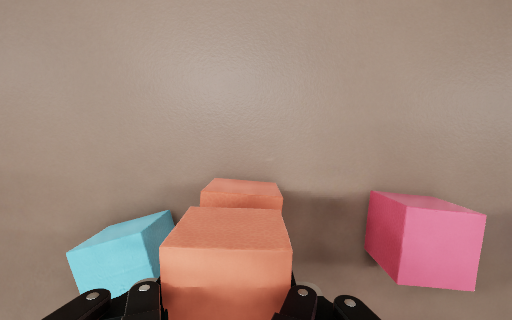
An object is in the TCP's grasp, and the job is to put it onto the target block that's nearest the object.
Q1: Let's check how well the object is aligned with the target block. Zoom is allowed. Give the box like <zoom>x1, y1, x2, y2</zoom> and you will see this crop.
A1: <zoom>80, 100, 300, 320</zoom>
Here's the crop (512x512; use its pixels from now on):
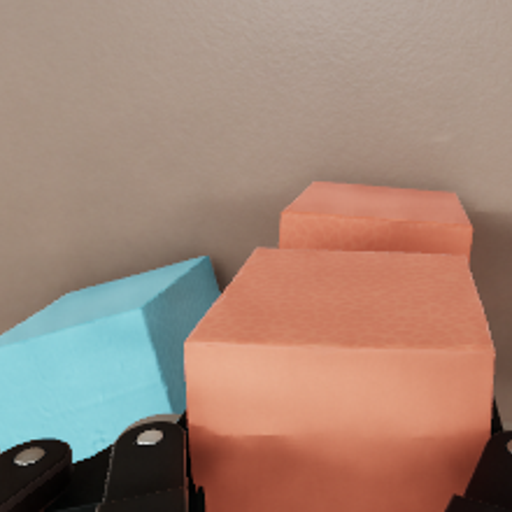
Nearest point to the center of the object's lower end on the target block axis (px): (364, 328)
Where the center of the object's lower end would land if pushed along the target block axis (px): (363, 331)
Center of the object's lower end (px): (361, 344)

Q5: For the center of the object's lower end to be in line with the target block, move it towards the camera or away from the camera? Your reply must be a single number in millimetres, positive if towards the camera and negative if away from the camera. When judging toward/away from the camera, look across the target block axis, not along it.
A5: 5.0

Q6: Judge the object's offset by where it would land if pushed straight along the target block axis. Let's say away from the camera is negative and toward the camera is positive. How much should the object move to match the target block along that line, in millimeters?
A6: +5.0 mm

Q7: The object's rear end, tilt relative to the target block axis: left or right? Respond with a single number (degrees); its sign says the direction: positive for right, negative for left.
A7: 1

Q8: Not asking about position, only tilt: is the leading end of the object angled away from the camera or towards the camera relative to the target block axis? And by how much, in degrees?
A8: Towards, 3°

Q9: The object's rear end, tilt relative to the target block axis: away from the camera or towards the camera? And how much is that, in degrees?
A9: Away, 3°
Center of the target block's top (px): (367, 316)
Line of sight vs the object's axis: 28°

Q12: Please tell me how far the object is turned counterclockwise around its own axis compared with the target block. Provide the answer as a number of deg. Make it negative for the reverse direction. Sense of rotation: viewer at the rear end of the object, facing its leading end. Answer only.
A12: 5

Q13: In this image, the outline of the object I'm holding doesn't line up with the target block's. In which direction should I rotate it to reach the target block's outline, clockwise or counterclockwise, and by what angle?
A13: Clockwise, 5°.
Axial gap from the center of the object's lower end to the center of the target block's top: 9.3 mm
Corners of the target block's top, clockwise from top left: (280, 208), (472, 227), (451, 421), (264, 403)
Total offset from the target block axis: 5.0 mm
